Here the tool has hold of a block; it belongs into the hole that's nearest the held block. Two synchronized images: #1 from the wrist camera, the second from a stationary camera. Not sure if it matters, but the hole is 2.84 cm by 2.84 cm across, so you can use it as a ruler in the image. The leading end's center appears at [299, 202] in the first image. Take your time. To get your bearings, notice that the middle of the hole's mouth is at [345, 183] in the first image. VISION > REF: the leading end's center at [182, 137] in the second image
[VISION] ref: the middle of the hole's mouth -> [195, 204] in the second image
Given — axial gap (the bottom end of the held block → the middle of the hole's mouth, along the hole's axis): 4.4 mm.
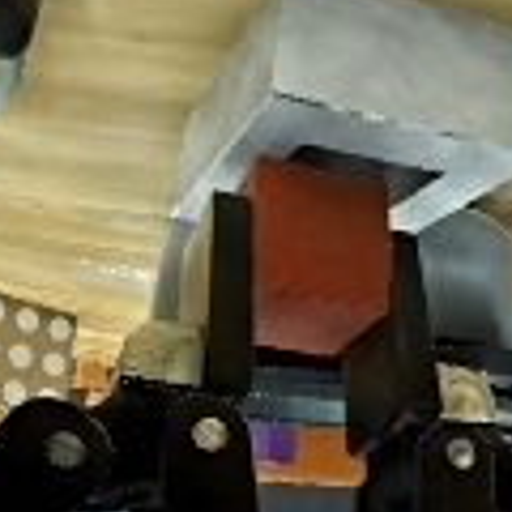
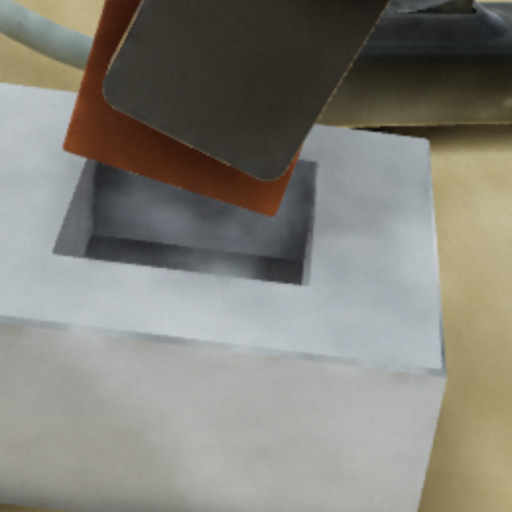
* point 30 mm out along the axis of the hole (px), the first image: [335, 337]
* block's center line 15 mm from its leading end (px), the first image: [297, 272]
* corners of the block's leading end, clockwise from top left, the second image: [100, 63], [287, 124], [274, 220], [60, 152]
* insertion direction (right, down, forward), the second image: [-0.14, 0.86, 0.50]
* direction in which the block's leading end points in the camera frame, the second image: [-0.34, 0.83, 0.45]
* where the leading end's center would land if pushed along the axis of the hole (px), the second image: [179, 168]
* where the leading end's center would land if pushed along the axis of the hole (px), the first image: [301, 180]
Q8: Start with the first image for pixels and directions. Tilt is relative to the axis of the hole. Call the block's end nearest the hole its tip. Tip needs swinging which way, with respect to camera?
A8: Toward the camera.
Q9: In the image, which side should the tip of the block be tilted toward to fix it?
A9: Right
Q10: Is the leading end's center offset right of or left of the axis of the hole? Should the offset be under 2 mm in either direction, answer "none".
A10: left
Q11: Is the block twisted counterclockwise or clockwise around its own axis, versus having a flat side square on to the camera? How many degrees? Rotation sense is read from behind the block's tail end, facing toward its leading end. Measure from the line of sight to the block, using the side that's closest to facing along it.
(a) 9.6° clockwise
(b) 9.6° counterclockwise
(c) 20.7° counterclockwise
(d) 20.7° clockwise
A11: d
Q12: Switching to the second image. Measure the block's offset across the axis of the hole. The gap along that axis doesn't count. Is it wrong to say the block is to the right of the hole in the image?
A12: Yes
